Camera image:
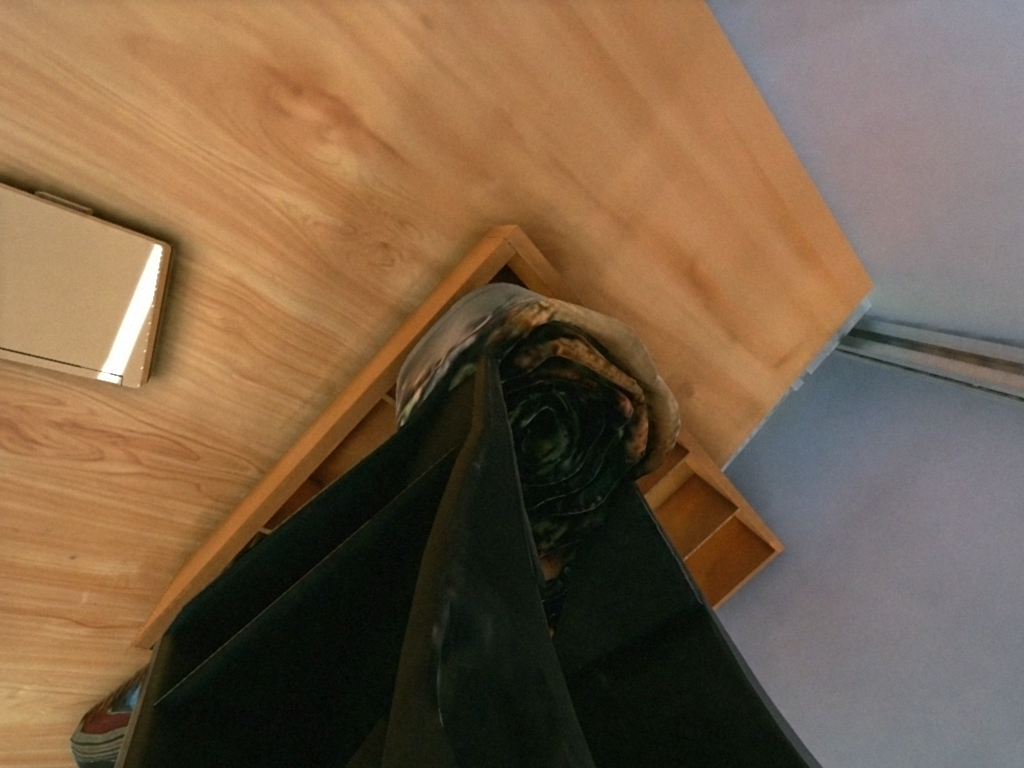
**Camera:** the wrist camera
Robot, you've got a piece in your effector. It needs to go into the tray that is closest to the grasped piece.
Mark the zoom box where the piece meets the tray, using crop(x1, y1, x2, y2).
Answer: crop(250, 110, 760, 620)
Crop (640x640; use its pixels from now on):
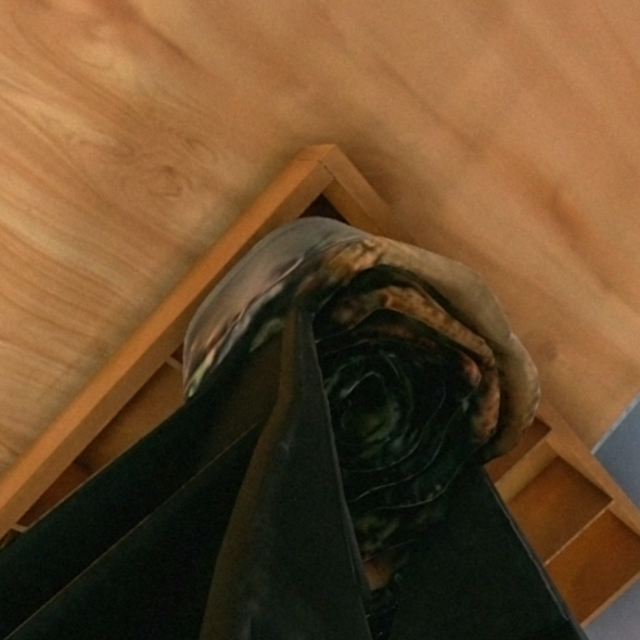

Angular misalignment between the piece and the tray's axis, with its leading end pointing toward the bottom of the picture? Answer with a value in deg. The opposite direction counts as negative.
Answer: 1

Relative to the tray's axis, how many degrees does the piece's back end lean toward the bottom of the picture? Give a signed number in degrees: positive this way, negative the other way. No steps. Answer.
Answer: -1

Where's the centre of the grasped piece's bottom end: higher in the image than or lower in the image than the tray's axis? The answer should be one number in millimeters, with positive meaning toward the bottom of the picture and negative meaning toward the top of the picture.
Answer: -1

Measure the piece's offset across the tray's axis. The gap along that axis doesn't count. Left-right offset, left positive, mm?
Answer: 8 mm

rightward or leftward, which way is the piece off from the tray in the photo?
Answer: leftward
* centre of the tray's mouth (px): (331, 340)
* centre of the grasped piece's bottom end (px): (313, 343)
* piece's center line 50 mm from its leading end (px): (361, 413)
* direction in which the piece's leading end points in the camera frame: [-0.29, -0.36, 0.89]
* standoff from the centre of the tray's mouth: 3 mm
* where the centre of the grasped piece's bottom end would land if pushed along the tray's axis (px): (310, 340)
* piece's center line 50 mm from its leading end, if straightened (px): (360, 416)
